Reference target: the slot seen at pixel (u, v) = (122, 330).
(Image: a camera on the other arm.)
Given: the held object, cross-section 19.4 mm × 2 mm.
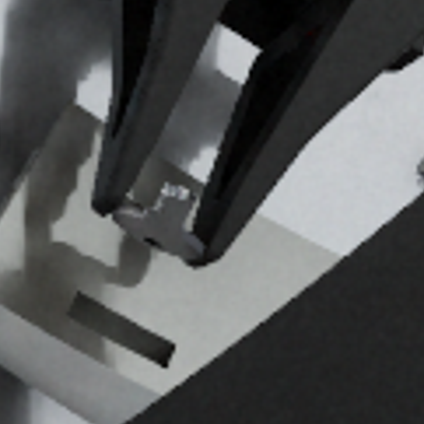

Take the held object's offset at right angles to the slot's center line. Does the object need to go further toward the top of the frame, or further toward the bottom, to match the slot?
Further toward the bottom
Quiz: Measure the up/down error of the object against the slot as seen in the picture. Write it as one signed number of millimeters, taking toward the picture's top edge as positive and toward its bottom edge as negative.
+9.9 mm
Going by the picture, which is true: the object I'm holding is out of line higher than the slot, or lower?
higher
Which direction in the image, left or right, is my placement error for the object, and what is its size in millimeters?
Left, 5.5 mm
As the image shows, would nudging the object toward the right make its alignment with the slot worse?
No
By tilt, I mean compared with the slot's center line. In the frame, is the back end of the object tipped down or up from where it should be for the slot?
down
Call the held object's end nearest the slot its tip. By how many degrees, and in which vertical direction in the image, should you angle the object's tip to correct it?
14° down
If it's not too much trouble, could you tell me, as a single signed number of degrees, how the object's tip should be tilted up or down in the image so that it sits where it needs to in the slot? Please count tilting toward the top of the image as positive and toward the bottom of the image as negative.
-14°
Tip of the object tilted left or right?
Right
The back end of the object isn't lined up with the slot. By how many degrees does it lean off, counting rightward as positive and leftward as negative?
-5°
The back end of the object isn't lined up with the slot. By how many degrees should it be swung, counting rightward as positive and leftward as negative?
+5°
